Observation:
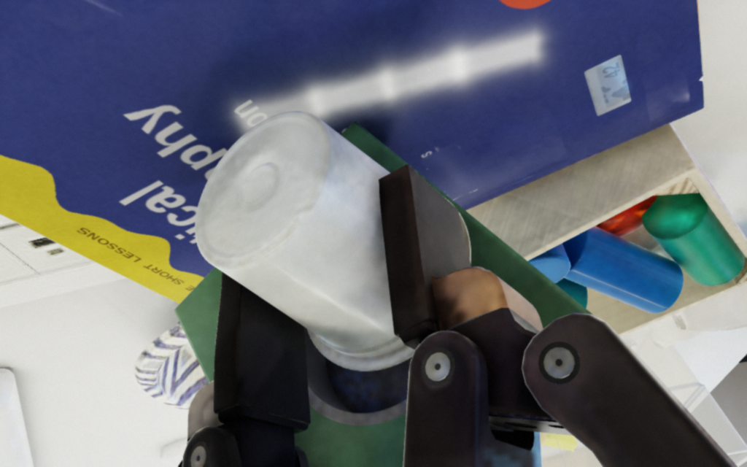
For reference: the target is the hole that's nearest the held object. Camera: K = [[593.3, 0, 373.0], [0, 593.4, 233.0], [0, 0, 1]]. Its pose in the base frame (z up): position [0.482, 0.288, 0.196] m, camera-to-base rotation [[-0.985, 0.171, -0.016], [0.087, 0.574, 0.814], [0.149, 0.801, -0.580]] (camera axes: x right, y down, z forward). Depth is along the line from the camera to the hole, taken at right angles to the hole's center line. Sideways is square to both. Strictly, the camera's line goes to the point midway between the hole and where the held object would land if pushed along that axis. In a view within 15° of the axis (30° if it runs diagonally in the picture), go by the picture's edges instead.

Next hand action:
Swing the held object's rear end 4° to the near side, pivoting on its leading end. Shift the held object 10.9 mm toward the bottom of the picture and 4.5 mm to the far side. Then push it straight in.

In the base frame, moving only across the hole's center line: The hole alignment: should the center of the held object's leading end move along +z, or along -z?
+z

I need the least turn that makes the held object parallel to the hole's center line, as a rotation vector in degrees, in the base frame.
[-2, -1, -4]

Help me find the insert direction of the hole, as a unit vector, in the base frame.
[-0.43, 0.90, 0.00]

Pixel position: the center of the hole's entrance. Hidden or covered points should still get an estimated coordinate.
[371, 317]

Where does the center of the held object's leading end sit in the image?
[381, 273]

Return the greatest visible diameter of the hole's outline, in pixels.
189

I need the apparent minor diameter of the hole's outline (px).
151

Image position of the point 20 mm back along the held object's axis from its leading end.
[333, 239]

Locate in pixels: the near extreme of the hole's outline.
[437, 369]

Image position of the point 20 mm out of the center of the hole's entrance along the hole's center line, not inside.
[330, 290]

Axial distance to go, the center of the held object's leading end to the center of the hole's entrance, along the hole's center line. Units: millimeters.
13.4 mm

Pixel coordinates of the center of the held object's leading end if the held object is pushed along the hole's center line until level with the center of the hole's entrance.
[405, 293]

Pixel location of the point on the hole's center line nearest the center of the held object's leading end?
[345, 299]
